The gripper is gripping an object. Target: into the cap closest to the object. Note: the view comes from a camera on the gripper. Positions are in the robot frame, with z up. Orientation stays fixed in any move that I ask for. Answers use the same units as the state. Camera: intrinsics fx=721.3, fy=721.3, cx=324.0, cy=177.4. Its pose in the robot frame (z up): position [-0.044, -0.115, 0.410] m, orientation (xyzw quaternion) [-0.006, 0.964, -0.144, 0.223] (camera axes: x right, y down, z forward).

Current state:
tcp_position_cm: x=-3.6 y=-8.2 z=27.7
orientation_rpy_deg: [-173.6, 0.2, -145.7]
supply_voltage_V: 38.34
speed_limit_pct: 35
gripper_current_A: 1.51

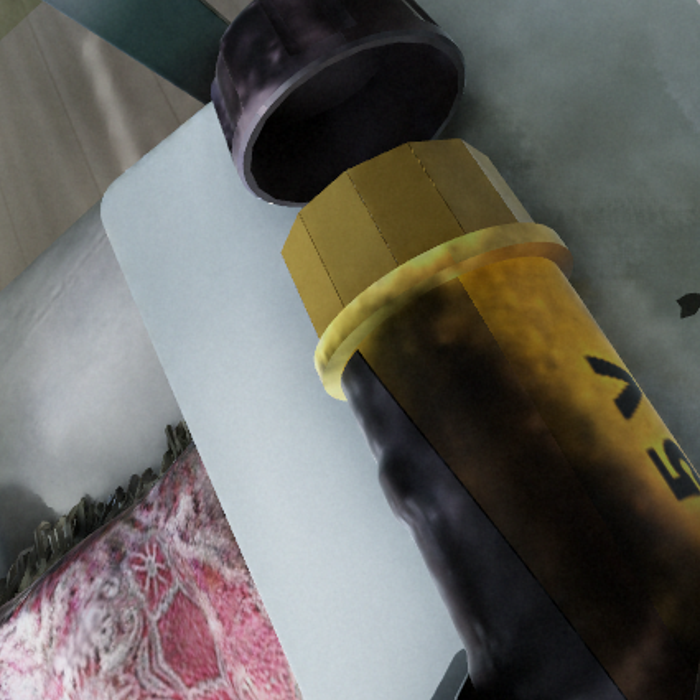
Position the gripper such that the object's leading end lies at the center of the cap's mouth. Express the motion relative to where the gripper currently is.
x=0.6 y=-1.8 z=0.4
